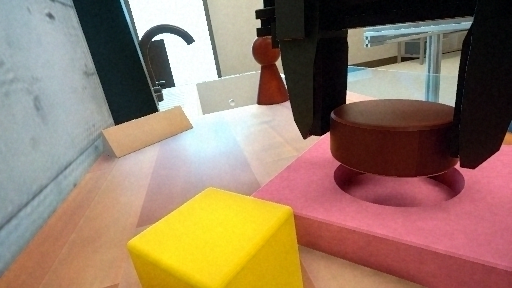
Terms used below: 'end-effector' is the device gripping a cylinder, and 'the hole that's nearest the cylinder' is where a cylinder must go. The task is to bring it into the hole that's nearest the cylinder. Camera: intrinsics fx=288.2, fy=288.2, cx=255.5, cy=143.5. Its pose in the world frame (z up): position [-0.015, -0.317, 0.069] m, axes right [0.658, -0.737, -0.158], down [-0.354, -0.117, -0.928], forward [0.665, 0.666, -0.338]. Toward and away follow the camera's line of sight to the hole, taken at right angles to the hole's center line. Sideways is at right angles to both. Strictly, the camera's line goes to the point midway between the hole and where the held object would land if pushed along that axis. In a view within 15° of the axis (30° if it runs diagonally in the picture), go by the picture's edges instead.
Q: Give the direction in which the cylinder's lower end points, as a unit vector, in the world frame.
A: [-0.06, 0.05, -1.00]
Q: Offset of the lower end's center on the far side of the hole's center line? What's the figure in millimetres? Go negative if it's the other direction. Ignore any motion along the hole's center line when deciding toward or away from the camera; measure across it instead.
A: -1.1
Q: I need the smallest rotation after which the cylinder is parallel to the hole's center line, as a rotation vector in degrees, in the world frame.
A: [-3, -3, 0]
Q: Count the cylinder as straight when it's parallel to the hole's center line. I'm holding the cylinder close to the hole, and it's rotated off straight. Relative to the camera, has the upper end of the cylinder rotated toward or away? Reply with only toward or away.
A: away
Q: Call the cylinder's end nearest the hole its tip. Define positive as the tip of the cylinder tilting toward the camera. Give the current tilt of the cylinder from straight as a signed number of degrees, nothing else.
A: 2
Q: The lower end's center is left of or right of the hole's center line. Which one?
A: left
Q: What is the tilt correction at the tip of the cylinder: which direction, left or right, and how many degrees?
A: Right, 4°
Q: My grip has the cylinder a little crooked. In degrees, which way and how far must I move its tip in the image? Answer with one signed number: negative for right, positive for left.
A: -4°
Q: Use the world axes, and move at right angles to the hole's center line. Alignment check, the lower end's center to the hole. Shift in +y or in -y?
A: -y
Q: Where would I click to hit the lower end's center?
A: [389, 154]
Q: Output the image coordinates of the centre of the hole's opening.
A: [393, 174]
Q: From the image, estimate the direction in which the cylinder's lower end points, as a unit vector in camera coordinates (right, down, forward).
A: [0.09, 0.94, 0.33]
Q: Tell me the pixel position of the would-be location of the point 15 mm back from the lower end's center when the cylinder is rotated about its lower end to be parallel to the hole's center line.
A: [389, 115]
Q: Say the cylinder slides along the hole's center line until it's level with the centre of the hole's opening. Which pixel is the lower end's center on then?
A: [389, 175]
